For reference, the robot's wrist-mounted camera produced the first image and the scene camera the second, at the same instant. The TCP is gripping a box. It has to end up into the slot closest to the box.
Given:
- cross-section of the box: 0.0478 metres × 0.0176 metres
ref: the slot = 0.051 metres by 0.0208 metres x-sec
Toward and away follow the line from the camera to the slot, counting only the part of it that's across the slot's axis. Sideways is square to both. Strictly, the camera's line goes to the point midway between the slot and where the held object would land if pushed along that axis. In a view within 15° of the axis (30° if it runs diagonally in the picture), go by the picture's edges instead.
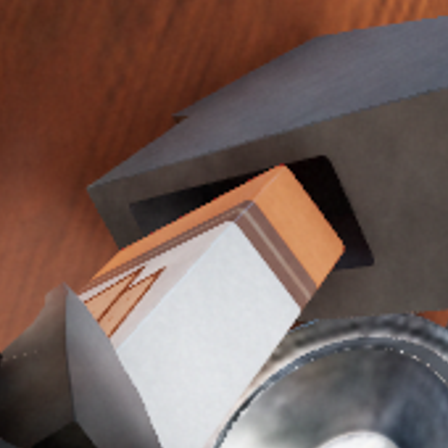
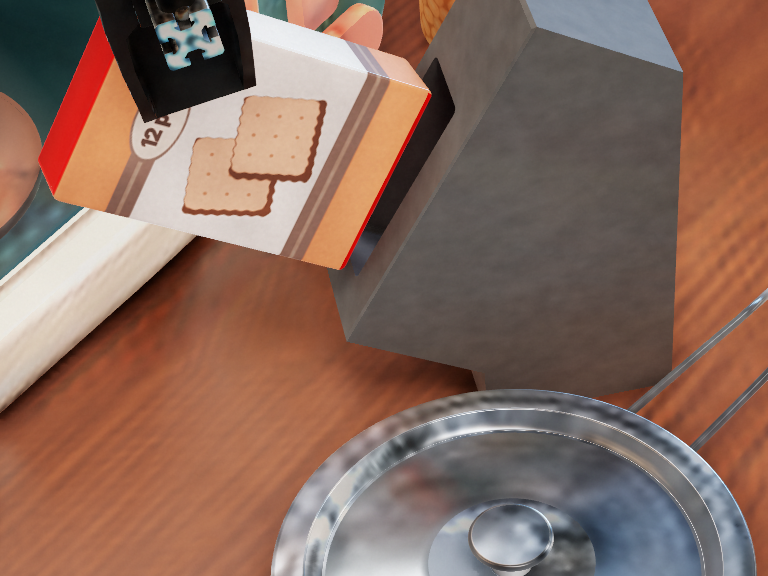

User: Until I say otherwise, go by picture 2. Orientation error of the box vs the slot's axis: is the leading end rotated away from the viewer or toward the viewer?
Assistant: away
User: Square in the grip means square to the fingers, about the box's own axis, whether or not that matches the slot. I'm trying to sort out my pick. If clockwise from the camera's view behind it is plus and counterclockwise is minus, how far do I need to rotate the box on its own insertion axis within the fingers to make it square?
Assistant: 9°
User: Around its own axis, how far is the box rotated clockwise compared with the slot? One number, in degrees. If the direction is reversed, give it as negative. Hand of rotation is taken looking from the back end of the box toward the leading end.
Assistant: -11
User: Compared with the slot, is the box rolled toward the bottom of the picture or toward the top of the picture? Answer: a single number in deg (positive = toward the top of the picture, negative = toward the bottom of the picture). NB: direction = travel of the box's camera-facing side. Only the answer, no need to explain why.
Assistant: 11
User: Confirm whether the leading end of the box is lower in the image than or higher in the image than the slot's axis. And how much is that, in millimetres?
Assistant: lower, 1 mm
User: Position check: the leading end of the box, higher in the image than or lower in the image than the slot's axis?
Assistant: lower
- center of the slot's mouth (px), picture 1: [239, 231]
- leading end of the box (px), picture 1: [224, 247]
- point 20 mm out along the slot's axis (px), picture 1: [173, 291]
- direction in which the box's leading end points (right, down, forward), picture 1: [0.52, -0.57, 0.64]
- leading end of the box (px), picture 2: [376, 166]
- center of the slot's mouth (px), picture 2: [395, 168]
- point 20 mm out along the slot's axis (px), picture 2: [317, 147]
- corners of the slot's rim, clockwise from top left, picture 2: [436, 54], [456, 110], [356, 278], [339, 221]
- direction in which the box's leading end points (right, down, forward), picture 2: [0.84, 0.21, 0.50]
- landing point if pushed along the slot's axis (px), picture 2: [395, 171]
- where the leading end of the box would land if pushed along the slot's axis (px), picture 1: [238, 233]
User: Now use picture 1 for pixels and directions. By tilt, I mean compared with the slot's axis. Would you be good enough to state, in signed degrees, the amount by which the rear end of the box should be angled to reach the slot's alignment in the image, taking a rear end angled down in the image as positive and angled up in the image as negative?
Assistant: -5°
